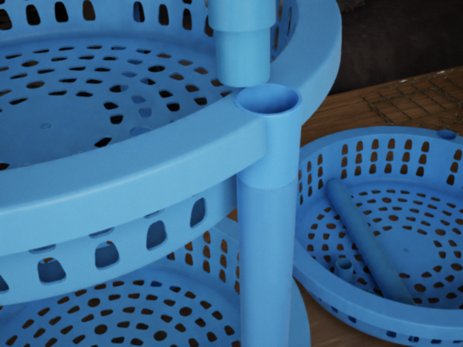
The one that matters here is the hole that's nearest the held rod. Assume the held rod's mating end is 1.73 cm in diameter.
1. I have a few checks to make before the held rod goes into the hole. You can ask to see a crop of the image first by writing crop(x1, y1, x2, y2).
crop(190, 0, 360, 170)
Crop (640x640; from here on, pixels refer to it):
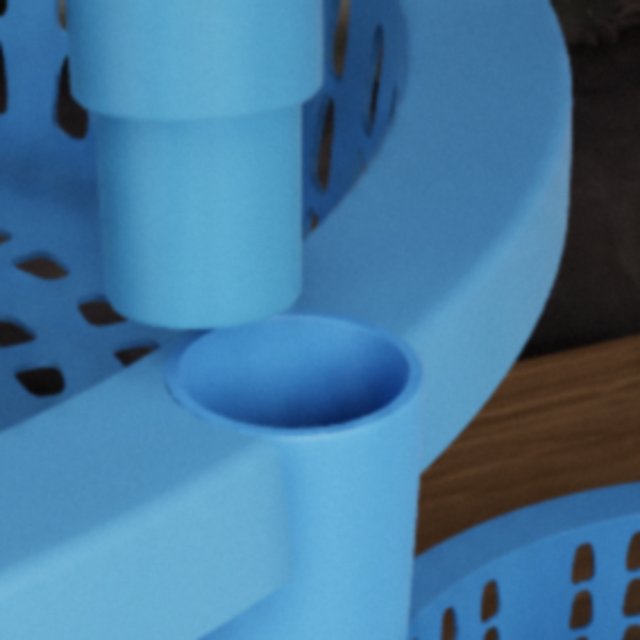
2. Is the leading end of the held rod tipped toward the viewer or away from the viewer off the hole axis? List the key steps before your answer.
Leading end at (204, 297)
10 mm back along its center line: (200, 185)
If it were straight, that would be at (202, 191)
The difference has a component of 7.2 px away from the viewer
At about 4.94 px/mm, that's 7.2 / 4.94 = 1.5 mm
Its tail end leans asin(1.5 / 10) = 9° that way, so its leading end points toward the viewer
Answer: toward
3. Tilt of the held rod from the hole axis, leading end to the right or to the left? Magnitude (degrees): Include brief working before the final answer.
Leading end at (204, 297)
10 mm back along its center line: (200, 185)
If it were straight, that would be at (202, 191)
The difference has a component of 2.6 px to the left
At about 11.69 px/mm, that's 2.6 / 11.69 = 0.2 mm
Its tail end leans asin(0.2 / 10) = 1° that way, so its leading end points to the right
Answer: 1° right
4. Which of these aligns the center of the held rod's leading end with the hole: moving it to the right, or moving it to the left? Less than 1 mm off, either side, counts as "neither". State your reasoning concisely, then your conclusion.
Leading end at (204, 297), hole at (293, 369)
Gap along the axis ≈ 3.3 mm
Pushed straight in, it lands at (204, 331)
Its miss has a component of 88.4 px to the left
Scale that way ≈ 11.42 px/mm
Offset = 88.4 / 11.42 = 7.7 mm
Answer: right
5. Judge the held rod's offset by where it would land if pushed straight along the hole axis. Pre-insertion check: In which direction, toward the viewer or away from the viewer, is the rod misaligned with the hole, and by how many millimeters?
Away from the viewer, 7.0 mm
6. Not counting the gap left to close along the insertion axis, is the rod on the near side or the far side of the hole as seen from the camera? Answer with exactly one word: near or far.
far
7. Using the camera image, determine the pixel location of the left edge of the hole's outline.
(180, 370)
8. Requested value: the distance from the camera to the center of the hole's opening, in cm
18.2 cm
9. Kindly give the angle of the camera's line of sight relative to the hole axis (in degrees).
61
